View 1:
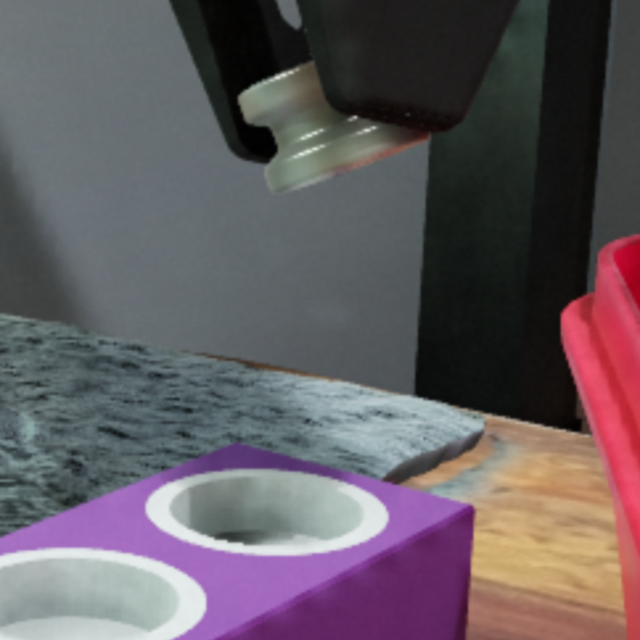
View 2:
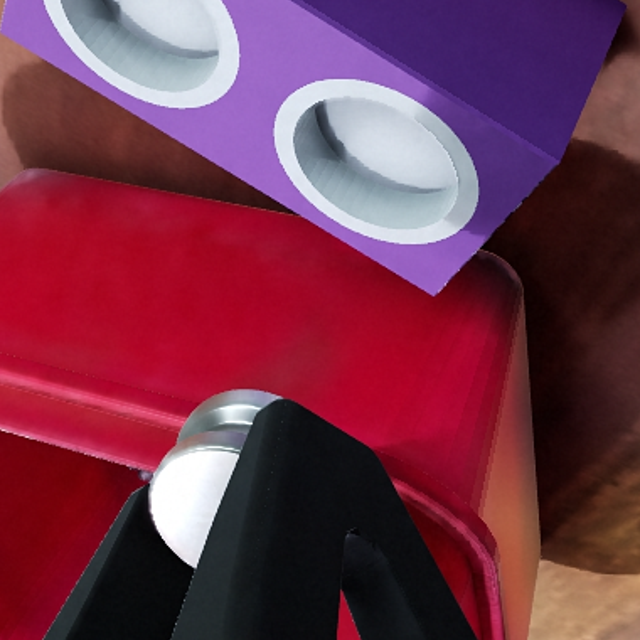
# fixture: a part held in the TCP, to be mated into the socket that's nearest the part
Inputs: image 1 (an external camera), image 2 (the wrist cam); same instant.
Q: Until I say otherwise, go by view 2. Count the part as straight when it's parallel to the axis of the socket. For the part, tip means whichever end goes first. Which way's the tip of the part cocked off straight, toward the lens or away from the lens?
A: Away
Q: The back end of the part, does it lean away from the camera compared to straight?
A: No
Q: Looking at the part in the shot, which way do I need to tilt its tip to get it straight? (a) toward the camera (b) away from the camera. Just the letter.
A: a
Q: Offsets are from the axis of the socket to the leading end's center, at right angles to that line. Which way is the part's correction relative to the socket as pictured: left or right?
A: Left
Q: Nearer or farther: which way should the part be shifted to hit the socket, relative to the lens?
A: Nearer
